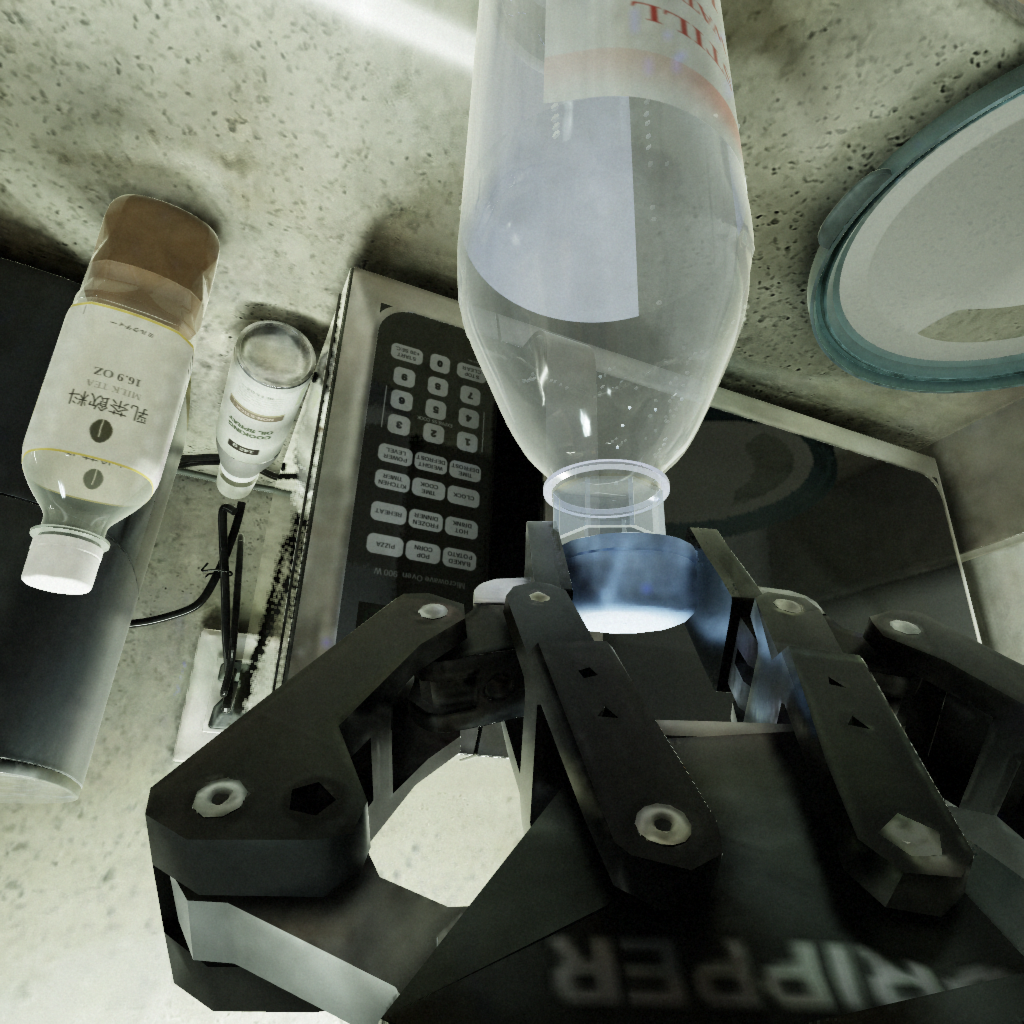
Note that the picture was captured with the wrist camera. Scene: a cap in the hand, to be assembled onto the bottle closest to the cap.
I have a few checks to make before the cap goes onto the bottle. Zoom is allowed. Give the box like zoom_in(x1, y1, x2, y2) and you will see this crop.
zoom_in(510, 440, 750, 680)
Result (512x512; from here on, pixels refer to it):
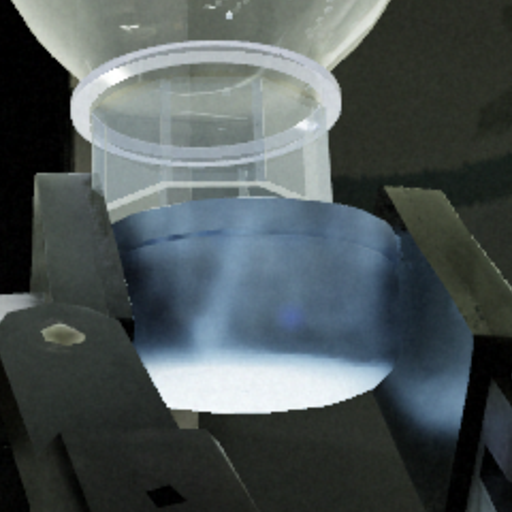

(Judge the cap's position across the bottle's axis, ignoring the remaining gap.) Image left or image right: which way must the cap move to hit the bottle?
Image left

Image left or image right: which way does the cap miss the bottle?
Image right
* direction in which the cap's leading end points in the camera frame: [0.02, -0.93, 0.36]
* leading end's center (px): (240, 242)
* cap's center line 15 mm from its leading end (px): (245, 378)

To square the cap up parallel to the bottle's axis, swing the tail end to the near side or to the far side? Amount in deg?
near side, 3°
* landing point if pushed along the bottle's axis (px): (240, 228)
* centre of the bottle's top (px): (209, 228)
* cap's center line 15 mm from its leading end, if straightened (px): (245, 376)
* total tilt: 3°
